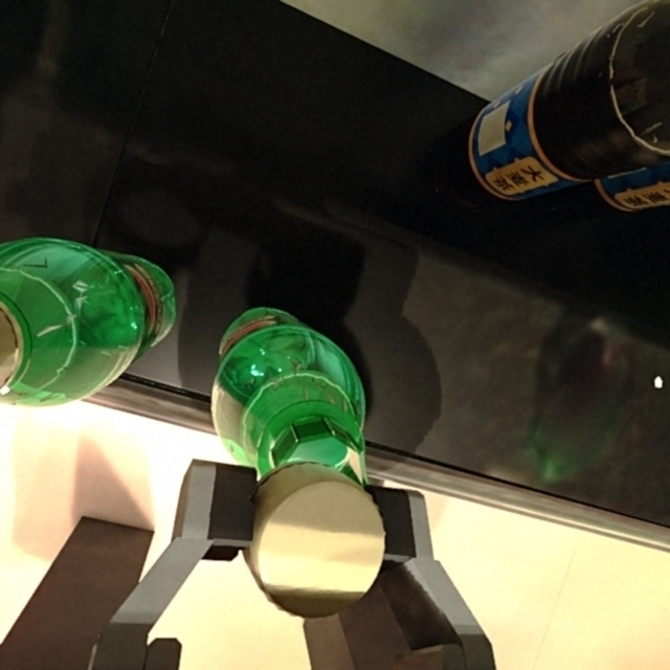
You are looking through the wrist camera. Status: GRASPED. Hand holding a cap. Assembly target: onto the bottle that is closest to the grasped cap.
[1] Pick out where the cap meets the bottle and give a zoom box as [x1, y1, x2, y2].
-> [160, 350, 430, 620]
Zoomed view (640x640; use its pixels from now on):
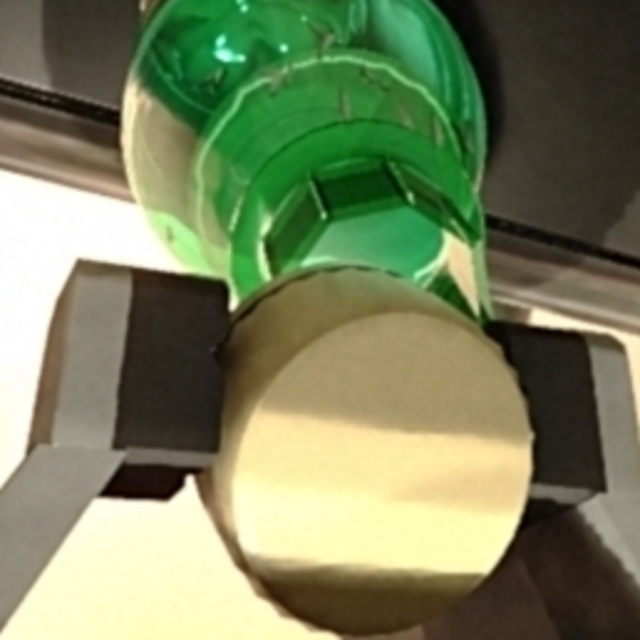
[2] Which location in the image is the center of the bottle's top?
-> (383, 304)
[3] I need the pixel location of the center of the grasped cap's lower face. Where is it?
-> (331, 408)
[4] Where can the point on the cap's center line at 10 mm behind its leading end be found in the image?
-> (360, 440)
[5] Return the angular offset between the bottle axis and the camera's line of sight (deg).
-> 25°
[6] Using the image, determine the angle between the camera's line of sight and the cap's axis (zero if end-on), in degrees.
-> 24°
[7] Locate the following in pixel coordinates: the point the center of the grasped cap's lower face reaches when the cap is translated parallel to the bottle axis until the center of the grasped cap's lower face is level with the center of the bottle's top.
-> (322, 376)
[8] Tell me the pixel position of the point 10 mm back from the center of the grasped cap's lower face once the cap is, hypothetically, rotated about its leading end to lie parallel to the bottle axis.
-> (344, 459)
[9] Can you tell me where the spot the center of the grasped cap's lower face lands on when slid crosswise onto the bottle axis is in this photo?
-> (396, 332)
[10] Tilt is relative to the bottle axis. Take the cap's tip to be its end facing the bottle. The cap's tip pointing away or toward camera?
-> away
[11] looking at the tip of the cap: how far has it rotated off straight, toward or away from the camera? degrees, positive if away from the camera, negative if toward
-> +6°
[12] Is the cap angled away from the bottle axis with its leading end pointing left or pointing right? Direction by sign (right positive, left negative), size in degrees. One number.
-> -11
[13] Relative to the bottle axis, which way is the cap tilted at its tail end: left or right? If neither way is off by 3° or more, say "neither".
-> Right
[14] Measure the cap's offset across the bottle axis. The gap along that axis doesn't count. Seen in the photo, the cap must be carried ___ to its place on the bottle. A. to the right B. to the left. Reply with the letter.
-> A
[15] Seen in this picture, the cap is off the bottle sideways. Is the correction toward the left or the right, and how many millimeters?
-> Toward the right, 8.9 mm
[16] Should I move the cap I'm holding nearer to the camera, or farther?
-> I should move it nearer.
